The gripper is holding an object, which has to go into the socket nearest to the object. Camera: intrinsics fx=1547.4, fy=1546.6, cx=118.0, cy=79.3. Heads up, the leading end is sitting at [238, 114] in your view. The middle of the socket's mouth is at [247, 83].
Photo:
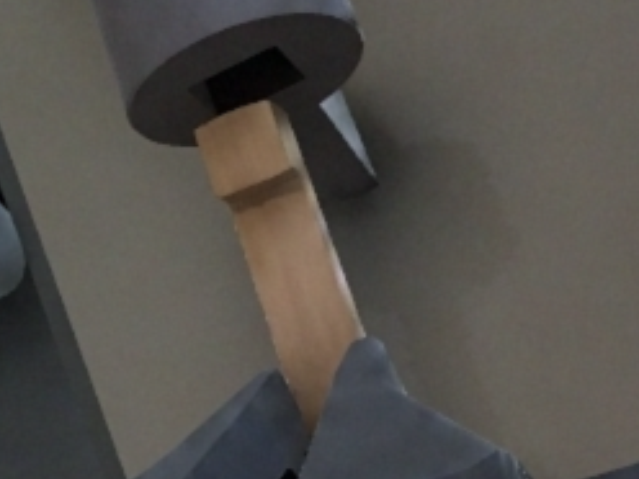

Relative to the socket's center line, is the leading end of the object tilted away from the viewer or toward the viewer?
toward

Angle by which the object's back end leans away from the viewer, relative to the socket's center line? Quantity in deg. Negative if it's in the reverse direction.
7

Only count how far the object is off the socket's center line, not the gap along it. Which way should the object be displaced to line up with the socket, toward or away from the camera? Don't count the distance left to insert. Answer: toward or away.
toward

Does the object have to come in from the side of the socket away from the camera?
Yes

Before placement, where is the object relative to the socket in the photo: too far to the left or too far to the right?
It's too far to the left.

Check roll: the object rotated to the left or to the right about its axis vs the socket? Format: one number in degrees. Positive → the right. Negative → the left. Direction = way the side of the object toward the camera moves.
1
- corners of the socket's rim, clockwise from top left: [185, 88], [275, 44], [306, 78], [220, 119]
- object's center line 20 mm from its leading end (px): [284, 247]
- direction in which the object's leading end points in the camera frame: [-0.28, -0.89, 0.36]
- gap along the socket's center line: 2.0 mm
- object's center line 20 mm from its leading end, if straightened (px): [284, 241]
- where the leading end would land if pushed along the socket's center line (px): [233, 101]
